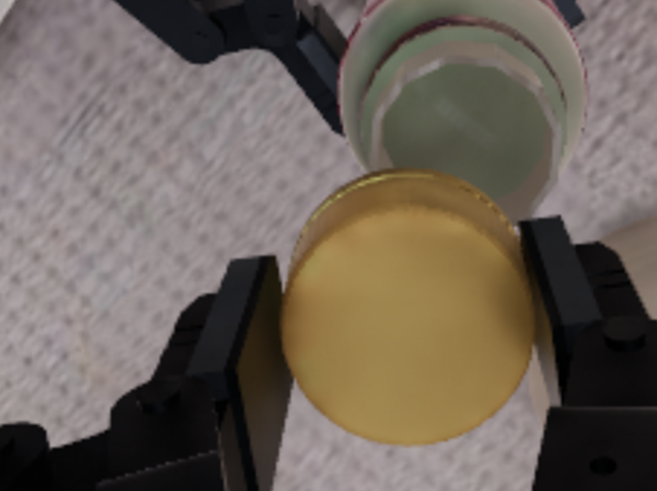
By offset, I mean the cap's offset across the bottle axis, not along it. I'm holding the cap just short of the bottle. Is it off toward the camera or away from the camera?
It's off away from the camera.
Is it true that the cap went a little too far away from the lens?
Yes
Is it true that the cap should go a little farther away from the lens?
No
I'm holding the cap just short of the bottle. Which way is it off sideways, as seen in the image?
Left.
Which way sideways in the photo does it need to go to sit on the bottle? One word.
right
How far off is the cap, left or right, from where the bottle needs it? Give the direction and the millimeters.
9 mm left
